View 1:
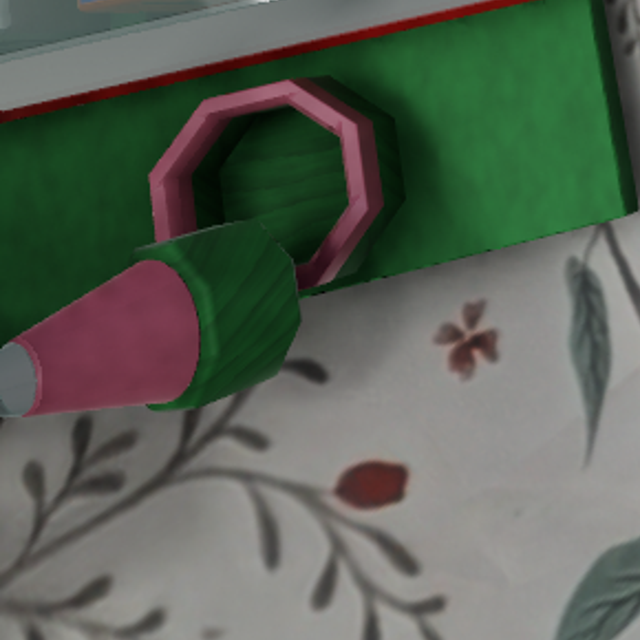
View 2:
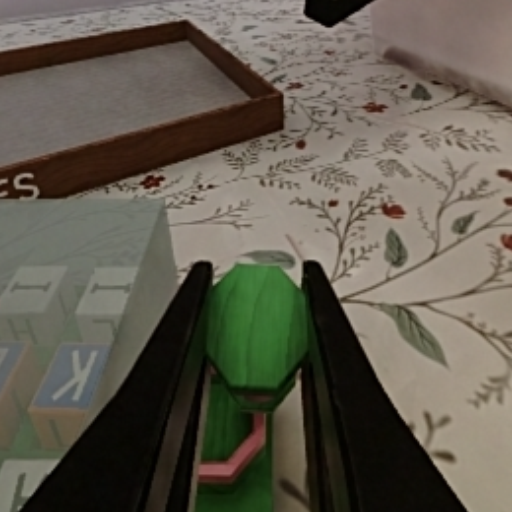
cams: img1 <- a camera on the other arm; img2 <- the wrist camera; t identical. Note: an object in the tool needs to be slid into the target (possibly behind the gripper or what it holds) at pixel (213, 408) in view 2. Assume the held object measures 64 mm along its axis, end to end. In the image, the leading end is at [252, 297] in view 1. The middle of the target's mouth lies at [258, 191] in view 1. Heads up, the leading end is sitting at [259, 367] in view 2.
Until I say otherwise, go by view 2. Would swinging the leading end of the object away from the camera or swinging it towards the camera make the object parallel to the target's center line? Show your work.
Leading end at [259, 367]
50 mm back along its center line: [256, 334]
If it were straight, that would be at [251, 246]
The difference has a component of 74.2 px towards the camera
At about 3.58 px/mm, that's 74.2 / 3.58 = 20.7 mm
Its back end leans asin(20.7 / 50) = 24° that way, so its leading end points away from the camera
Answer: Towards

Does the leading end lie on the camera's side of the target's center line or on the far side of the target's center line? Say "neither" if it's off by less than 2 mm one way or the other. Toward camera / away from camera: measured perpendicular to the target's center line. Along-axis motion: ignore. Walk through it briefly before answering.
View 2: leading end at [259, 367], target at [213, 408]
View 1: leading end at [252, 297], target at [258, 191]
Let g be the gap along the axis, d the offset away from view 2's camera, and s the offset to the right in view 2
s ≈ 15.3 mm
In view 2 it looks 6.5 mm out along the axis: 0.48 g + 0.87 d - 0.08 s = 6.5
In view 1 it looks 1.8 mm out along the axis: 0.57 g - 0.8 d - 0.17 s = 1.8
Solving: g = 11.4 mm, d = 2.6 mm
Answer: Far side

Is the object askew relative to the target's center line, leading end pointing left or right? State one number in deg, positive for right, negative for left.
2

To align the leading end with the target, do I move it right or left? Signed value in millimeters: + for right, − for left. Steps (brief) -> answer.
Leading end at [259, 367], target at [213, 408]
Gap along the axis ≈ 11.4 mm
Pushed straight in, it lands at [260, 389]
Its miss has a component of 48.7 px right
Scale that way ≈ 3.18 px/mm
Offset = 48.7 / 3.18 = 15.3 mm
Answer: -15.3

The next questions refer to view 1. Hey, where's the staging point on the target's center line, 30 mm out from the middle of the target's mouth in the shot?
[94, 228]

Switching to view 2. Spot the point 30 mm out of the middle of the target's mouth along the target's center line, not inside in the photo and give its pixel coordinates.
[204, 344]

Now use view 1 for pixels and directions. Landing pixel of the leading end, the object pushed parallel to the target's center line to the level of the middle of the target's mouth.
[305, 279]

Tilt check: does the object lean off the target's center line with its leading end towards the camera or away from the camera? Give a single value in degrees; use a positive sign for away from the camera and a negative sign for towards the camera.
-25
